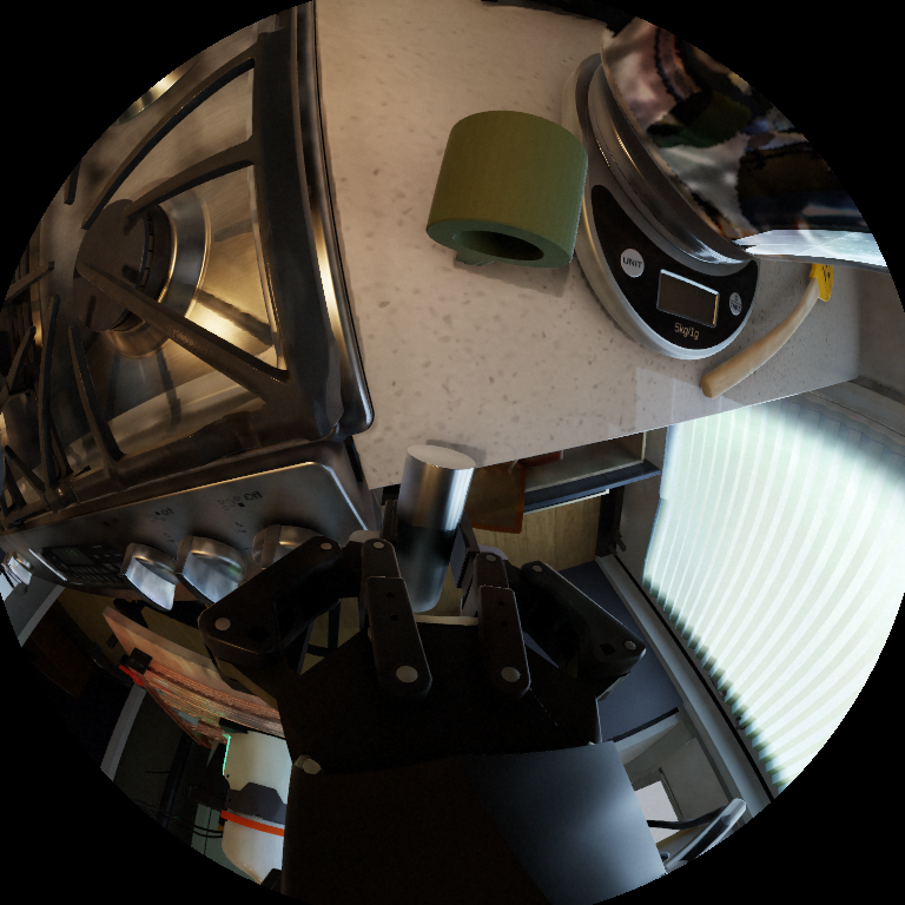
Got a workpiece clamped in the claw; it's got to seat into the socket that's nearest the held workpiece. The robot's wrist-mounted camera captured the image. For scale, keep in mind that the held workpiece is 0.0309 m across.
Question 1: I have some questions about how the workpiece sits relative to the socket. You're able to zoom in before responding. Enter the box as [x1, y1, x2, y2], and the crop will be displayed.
[270, 140, 770, 640]
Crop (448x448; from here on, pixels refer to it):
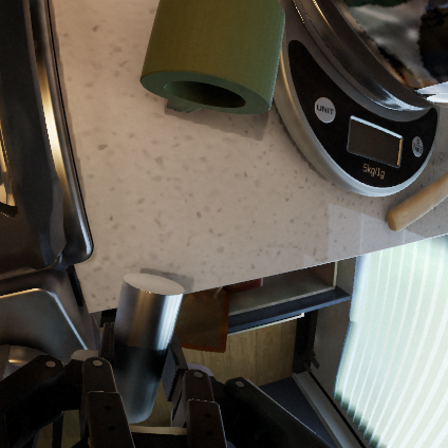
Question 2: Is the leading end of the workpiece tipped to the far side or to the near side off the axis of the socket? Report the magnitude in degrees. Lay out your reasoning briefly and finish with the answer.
Leading end at (154, 283)
50 mm back along its center line: (135, 367)
If it were straight, that would be at (138, 362)
The difference has a component of 6.0 px to the near side
At about 1.09 px/mm, that's 6.0 / 1.09 = 5.5 mm
Its tail end leans asin(5.5 / 50) = 6° that way, so its leading end points to the far side
=> far side, 6°
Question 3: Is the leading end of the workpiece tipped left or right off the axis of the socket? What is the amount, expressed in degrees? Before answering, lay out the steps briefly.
Leading end at (154, 283)
50 mm back along its center line: (135, 367)
If it were straight, that would be at (138, 362)
The difference has a component of 2.5 px left
At about 1.77 px/mm, that's 2.5 / 1.77 = 1.4 mm
Its tail end leans asin(1.4 / 50) = 2° that way, so its leading end points right
=> right, 2°
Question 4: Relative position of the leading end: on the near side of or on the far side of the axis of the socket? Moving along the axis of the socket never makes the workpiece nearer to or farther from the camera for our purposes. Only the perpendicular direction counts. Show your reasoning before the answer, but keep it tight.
Leading end at (154, 283), socket at (205, 95)
Gap along the axis ≈ 88.3 mm
Pushed straight in, it lands at (191, 100)
Its miss has a component of 8.3 px to the far side
Scale that way ≈ 0.57 px/mm
Offset = 8.3 / 0.57 = 14.6 mm
=> far side
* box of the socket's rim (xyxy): [164, 80, 245, 107]
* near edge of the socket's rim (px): (208, 83)
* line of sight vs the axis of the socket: 74°
